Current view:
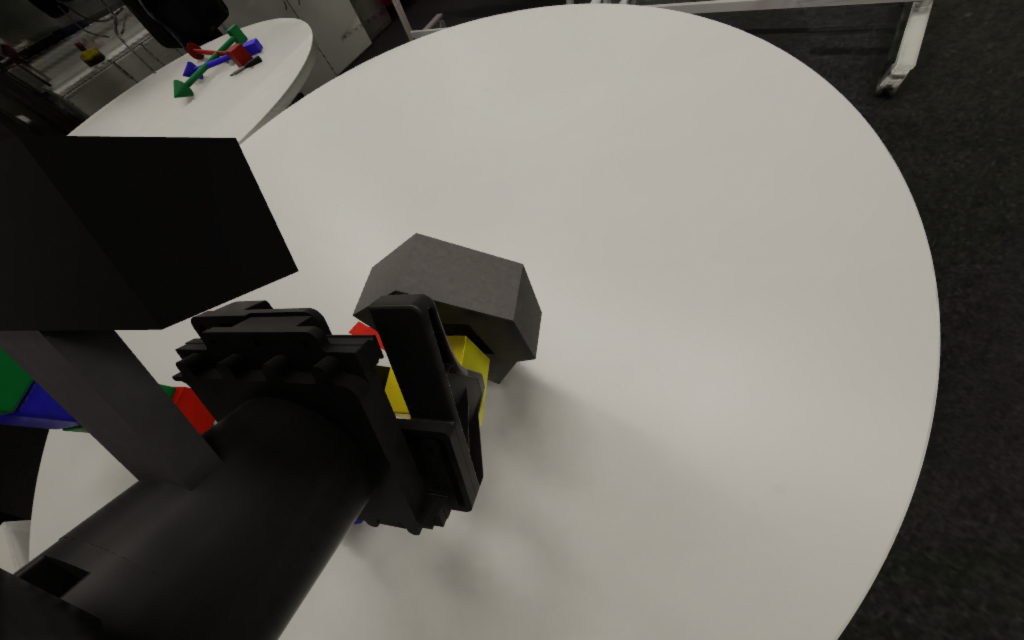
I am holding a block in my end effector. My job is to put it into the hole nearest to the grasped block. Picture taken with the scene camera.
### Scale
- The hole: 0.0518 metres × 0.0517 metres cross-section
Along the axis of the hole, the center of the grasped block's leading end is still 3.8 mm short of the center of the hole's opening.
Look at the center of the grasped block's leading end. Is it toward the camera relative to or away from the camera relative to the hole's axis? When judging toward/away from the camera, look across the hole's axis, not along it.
away

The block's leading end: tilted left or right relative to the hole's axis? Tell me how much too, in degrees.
left, 4°

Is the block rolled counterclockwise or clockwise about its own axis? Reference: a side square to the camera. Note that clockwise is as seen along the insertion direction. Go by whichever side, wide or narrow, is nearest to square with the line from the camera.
counterclockwise

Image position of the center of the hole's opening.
[448, 339]

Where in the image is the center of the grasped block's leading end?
[447, 347]

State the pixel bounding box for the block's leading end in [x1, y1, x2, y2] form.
[397, 334, 490, 358]

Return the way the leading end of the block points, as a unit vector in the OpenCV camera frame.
[0.09, -0.91, 0.41]

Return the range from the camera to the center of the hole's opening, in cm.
22.4 cm

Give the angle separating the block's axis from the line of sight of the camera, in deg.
72°

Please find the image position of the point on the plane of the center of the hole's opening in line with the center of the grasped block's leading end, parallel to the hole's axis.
[448, 342]

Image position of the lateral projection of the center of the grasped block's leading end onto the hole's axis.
[447, 344]
